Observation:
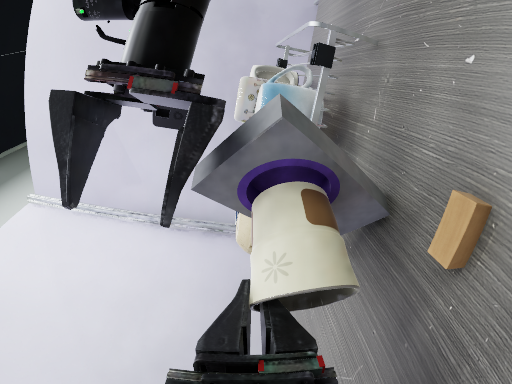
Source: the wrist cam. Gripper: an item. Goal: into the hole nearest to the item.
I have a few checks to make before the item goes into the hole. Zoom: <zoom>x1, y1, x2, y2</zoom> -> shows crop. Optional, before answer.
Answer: <zoom>170, 110, 400, 340</zoom>
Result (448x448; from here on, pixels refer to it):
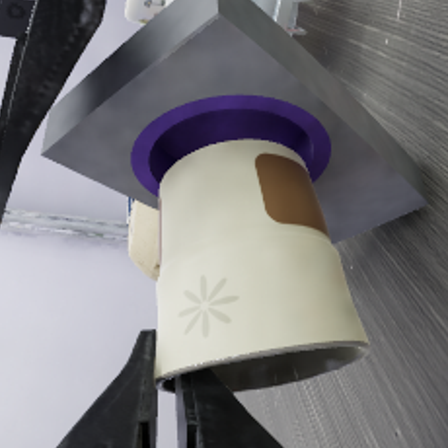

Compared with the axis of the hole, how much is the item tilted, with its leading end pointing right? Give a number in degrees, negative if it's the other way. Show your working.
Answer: Leading end at (234, 182)
50 mm back along its center line: (250, 290)
If it were straight, that would be at (241, 292)
The difference has a component of 9.4 px right
At about 2.61 px/mm, that's 9.4 / 2.61 = 3.6 mm
Its tail end leans asin(3.6 / 50) = 4° that way, so its leading end points left
Answer: -4

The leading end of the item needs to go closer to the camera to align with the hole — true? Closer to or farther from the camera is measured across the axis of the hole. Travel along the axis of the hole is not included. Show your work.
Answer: Leading end at (234, 182), hole at (231, 163)
Gap along the axis ≈ 5.9 mm
Pushed straight in, it lands at (233, 171)
Its miss has a component of 8.1 px farther from the camera
Scale that way ≈ 1.3 px/mm
Offset = 8.1 / 1.3 = 6.2 mm
Answer: yes

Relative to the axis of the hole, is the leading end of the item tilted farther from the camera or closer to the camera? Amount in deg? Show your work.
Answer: If it were straight, the item would be seen about 58° from end-on
It's seen about 57° from end-on
Its tail end leans 58 - 57 = 1° closer to the camera, so its leading end points farther from the camera
Answer: farther, 1°

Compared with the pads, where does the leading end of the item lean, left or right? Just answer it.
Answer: left
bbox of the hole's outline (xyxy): [148, 108, 313, 204]
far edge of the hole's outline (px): (234, 204)
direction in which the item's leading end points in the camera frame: [-0.06, -0.80, 0.60]
